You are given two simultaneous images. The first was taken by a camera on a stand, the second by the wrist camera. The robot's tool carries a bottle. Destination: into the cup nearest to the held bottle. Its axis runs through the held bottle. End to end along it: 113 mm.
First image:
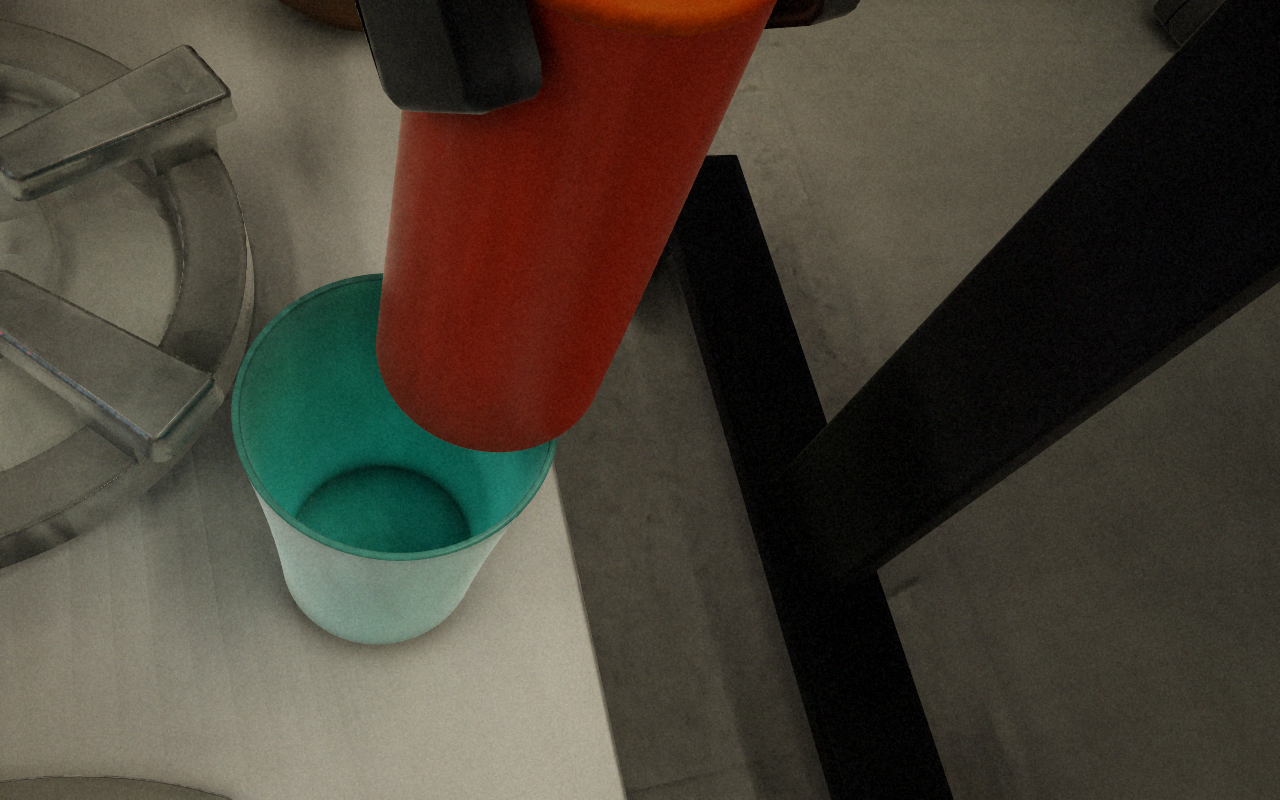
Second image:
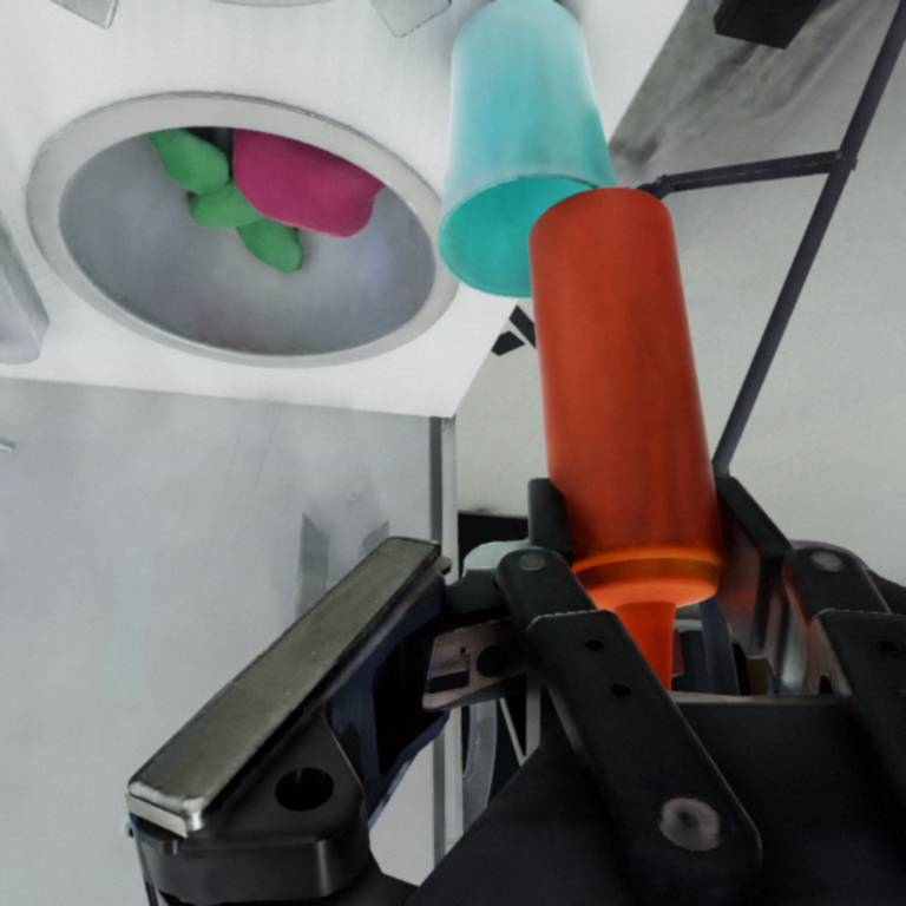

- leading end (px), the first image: (491, 353)
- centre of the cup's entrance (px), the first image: (401, 406)
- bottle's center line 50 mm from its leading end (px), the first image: (550, 147)
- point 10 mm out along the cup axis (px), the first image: (406, 375)
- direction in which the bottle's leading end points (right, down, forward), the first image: [-0.26, 0.45, 0.86]
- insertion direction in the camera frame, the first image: [-0.25, 0.45, 0.86]
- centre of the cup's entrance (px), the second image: (531, 243)
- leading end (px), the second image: (598, 234)
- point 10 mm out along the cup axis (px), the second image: (533, 276)
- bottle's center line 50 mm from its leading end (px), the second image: (620, 413)
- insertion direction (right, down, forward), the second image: [-0.02, -0.92, 0.39]
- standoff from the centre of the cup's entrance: 0.4 mm
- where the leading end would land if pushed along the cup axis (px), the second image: (598, 233)
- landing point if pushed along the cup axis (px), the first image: (490, 354)
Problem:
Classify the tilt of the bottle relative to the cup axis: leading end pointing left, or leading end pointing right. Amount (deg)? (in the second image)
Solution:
0°
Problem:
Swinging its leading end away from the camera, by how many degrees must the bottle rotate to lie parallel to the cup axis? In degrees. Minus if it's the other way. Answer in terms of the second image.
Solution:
0
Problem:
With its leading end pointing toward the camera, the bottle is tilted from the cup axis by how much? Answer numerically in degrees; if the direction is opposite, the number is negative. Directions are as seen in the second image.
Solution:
0
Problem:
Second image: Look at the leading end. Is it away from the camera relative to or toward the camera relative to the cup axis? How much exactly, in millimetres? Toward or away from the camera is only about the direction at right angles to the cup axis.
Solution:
toward, 0.5 mm
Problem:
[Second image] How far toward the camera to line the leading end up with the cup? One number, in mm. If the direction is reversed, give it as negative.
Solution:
-0.5
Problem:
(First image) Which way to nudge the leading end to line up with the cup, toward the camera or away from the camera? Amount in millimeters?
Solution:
toward, 12.2 mm
